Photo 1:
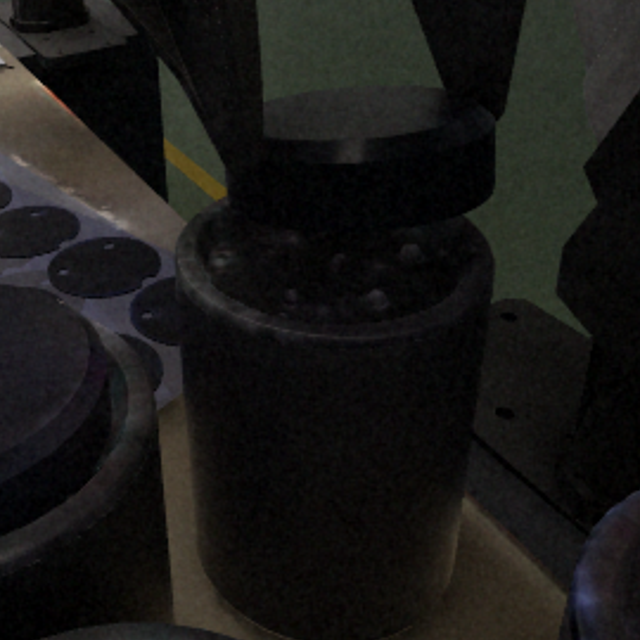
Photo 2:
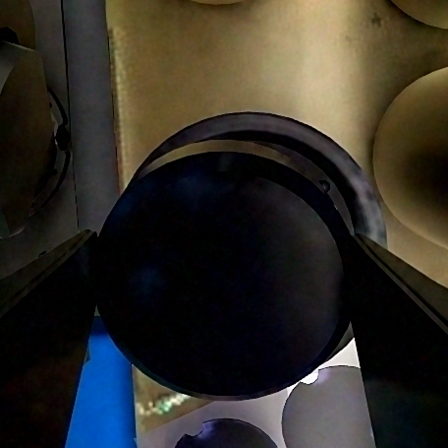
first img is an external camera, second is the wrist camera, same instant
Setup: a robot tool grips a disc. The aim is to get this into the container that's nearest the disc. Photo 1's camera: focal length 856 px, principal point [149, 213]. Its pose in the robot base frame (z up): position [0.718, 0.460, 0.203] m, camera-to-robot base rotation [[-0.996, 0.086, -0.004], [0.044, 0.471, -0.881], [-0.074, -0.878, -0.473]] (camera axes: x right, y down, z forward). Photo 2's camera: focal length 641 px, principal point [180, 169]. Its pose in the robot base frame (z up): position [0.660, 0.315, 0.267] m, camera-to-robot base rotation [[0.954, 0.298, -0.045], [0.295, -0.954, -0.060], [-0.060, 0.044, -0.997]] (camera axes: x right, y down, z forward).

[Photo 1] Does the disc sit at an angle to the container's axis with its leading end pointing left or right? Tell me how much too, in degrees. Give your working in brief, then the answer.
Leading end at [356, 186]
10 mm back along its center line: [354, 144]
If it were straight, that would be at [357, 146]
The difference has a component of 3.7 px left
At about 4.63 px/mm, that's 3.7 / 4.63 = 0.8 mm
Its rear end leans asin(0.8 / 10) = 5° that way, so its leading end points right
=> Right, 5°

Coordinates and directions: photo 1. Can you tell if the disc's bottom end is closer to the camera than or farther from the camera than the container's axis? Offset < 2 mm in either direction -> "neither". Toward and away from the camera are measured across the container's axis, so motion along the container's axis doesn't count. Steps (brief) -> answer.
Leading end at [356, 186], container at [329, 243]
Gap along the axis ≈ 13.1 mm
Pushed straight in, it lands at [353, 237]
Its miss has a component of 7.4 px farther from the camera
Scale that way ≈ 2.17 px/mm
Offset = 7.4 / 2.17 = 3.4 mm
=> Farther

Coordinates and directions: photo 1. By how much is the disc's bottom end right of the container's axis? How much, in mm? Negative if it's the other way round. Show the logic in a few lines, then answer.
Leading end at [356, 186], container at [329, 243]
Gap along the axis ≈ 13.1 mm
Pushed straight in, it lands at [353, 237]
Its miss has a component of 24.3 px right
Scale that way ≈ 4.4 px/mm
Offset = 24.3 / 4.4 = 5.5 mm
=> +5.5

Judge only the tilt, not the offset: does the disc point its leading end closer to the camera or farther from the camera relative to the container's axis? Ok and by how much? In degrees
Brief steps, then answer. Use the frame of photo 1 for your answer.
If it were straight, the disc would be seen about 63° from end-on
It's seen about 72° from end-on
Its rear end leans 72 - 63 = 9° farther from the camera, so its leading end points closer to the camera
=> Closer, 9°

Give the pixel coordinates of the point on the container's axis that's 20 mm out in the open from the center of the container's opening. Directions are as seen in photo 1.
[331, 165]

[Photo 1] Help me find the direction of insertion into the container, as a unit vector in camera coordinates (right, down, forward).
[0.07, 0.88, 0.47]

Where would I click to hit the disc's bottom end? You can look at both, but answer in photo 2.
[223, 258]

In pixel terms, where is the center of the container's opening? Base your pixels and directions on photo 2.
[248, 250]

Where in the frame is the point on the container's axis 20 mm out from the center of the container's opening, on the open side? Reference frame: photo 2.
[252, 264]

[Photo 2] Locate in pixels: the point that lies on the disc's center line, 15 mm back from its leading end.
[223, 283]

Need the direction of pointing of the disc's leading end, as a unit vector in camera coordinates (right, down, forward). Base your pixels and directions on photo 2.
[0.07, -0.22, 0.97]

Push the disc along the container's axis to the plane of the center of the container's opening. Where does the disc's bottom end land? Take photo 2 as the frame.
[223, 249]

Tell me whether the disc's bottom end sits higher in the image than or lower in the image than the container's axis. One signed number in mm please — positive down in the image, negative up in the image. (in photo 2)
0.0

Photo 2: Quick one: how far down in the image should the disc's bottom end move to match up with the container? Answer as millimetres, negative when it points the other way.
0.0

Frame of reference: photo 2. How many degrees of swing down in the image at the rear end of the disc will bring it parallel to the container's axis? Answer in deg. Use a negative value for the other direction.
-10
